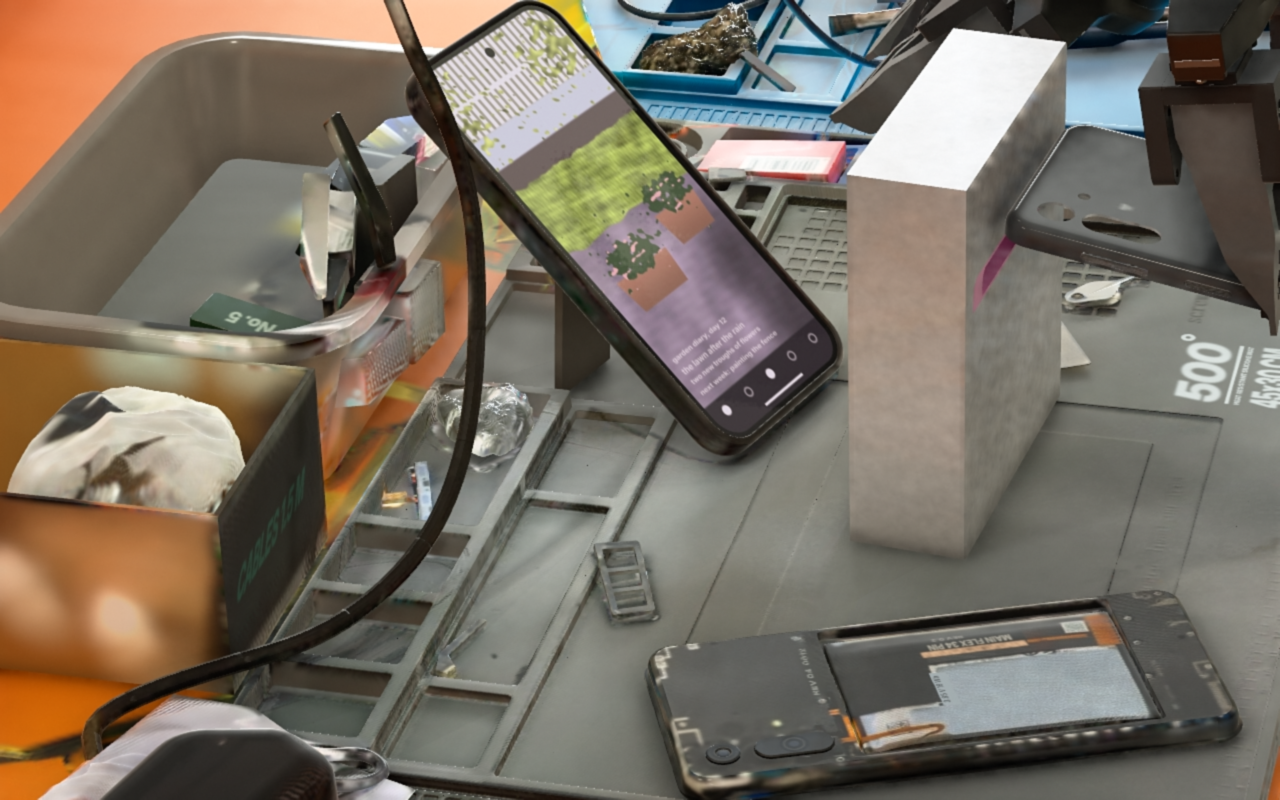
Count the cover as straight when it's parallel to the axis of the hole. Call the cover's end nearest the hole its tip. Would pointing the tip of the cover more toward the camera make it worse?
Yes

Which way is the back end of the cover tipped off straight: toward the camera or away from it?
The back end is tipped away from the camera.

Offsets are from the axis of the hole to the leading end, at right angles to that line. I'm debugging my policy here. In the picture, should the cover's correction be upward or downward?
Downward

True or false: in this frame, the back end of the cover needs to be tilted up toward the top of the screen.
True

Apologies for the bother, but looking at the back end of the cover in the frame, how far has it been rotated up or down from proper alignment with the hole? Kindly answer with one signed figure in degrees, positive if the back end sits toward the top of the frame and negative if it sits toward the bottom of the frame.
-7°
